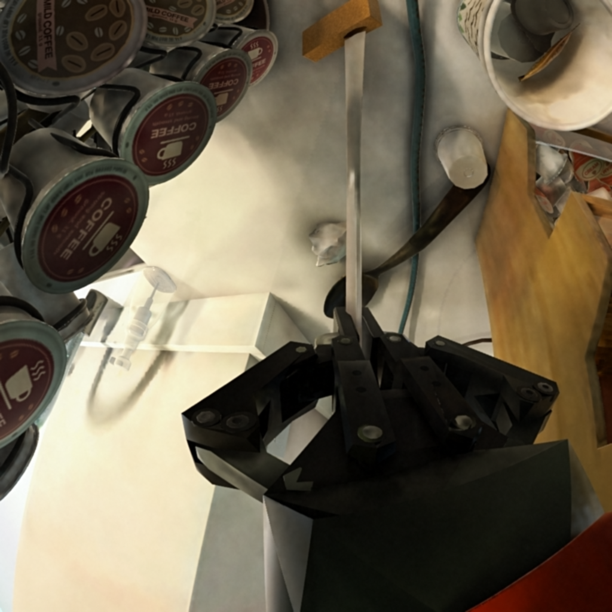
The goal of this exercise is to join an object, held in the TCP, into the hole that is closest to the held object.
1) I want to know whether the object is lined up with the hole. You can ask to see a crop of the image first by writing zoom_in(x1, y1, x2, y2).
zoom_in(290, 10, 400, 120)
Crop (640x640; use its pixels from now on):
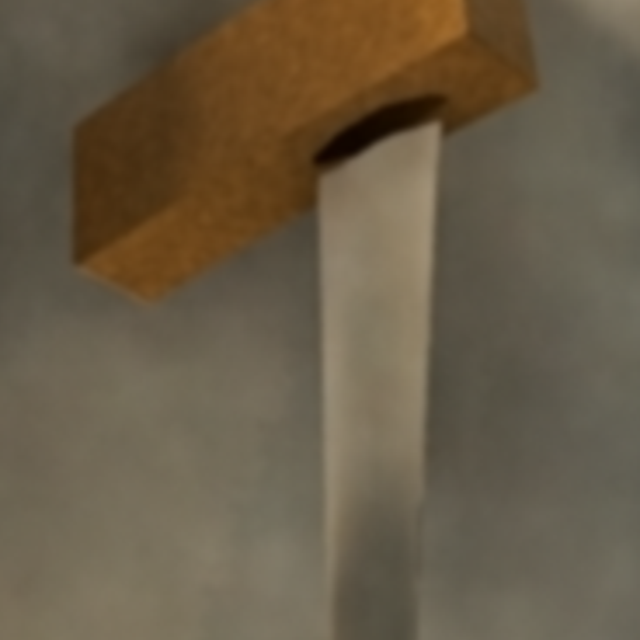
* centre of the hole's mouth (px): (375, 128)
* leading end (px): (376, 147)
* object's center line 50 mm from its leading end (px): (400, 512)
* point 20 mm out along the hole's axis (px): (388, 259)
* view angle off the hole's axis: 46°
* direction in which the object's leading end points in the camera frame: [0.01, -1.00, -0.09]
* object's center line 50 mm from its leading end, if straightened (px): (406, 512)
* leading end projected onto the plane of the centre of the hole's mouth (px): (375, 138)

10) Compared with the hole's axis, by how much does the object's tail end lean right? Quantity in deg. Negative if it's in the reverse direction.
-1

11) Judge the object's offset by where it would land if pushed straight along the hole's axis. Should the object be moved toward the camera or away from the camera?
toward the camera

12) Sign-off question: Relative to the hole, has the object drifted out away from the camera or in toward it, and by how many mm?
Out away from the camera, 2 mm

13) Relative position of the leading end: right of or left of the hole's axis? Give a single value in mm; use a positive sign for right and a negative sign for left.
0
